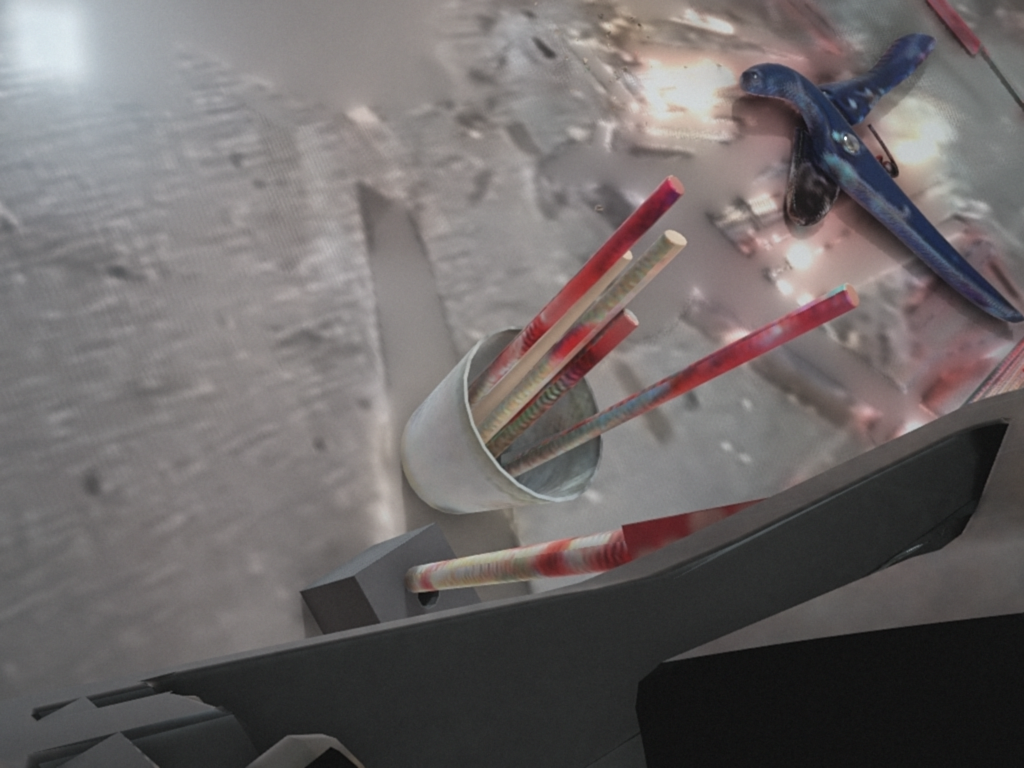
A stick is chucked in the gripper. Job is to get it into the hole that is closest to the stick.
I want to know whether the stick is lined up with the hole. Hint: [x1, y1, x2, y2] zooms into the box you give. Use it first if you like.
[350, 520, 480, 650]
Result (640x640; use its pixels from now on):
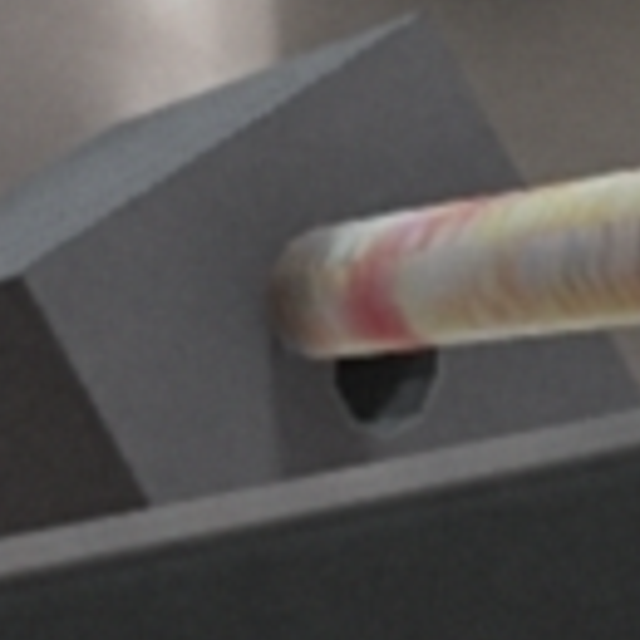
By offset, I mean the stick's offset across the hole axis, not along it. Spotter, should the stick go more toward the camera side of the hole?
No
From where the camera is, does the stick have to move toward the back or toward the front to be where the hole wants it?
back
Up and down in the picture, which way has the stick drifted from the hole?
Up
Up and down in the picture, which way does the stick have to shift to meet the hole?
Down
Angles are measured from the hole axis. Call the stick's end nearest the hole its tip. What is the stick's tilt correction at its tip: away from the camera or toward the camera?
The tip needs 2.5° toward the camera.
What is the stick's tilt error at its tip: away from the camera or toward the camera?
The tip is off by 2.5° away from the camera.
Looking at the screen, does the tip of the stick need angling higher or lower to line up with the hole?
Lower
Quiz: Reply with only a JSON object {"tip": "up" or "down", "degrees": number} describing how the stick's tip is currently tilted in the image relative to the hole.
{"tip": "up", "degrees": 1.8}
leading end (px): (309, 293)
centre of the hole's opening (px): (386, 356)
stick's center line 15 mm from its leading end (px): (434, 275)
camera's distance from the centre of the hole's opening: 19.0 cm
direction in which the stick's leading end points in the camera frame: [-0.46, 0.26, 0.85]
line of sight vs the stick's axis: 20.5°
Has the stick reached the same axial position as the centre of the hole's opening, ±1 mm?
yes
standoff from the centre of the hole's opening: 0.7 mm
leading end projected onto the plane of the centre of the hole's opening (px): (304, 295)
